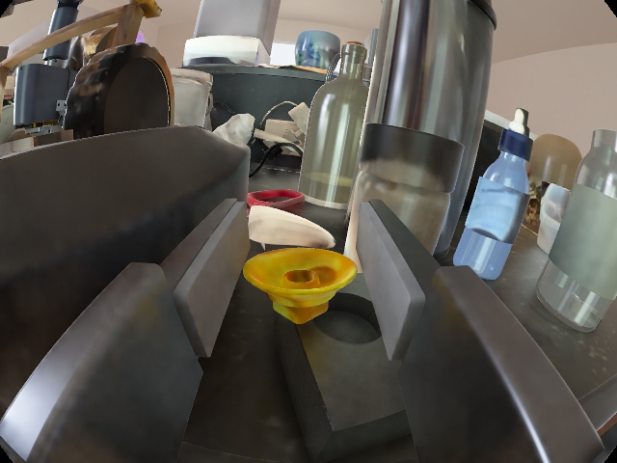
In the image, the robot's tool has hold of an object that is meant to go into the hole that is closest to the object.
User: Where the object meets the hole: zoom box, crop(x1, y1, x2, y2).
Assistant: crop(170, 190, 440, 460)
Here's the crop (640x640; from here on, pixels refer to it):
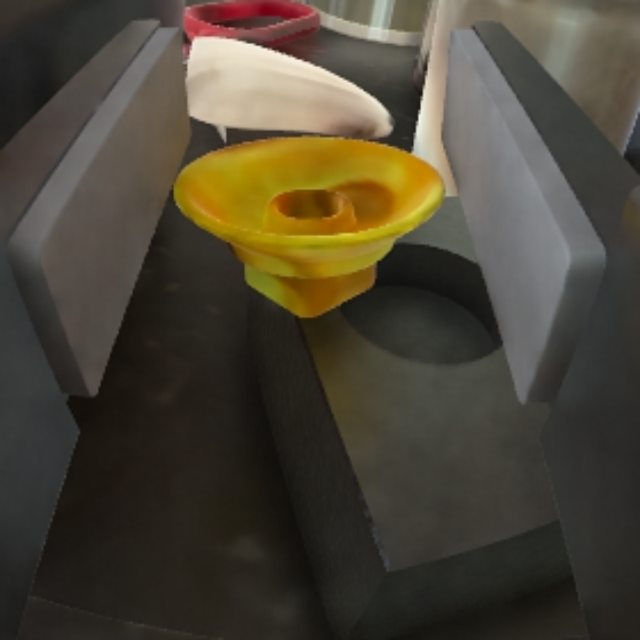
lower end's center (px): (310, 283)
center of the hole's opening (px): (426, 297)
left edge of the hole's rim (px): (336, 277)
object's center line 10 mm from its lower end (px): (309, 223)
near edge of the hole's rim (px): (418, 362)
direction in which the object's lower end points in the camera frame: [-0.01, 0.97, 0.25]

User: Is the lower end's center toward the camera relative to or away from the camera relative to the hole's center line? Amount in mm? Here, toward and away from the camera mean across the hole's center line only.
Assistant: 7.3 mm toward

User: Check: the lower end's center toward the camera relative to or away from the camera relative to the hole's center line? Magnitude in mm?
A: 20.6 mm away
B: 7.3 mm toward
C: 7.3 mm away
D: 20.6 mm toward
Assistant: B

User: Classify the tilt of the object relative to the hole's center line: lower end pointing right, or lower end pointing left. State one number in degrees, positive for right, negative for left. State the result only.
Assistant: 9.4

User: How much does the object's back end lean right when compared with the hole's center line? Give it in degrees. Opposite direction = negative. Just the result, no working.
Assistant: -9.4

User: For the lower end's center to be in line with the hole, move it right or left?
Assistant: right

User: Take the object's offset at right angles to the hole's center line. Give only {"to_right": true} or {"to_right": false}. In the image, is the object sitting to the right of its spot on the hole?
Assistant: {"to_right": false}

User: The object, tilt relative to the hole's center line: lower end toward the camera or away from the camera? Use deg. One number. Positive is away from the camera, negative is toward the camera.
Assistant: -6.5

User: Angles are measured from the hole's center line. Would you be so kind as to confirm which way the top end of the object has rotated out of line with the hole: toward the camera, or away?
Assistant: Away
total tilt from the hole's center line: 11.5 deg
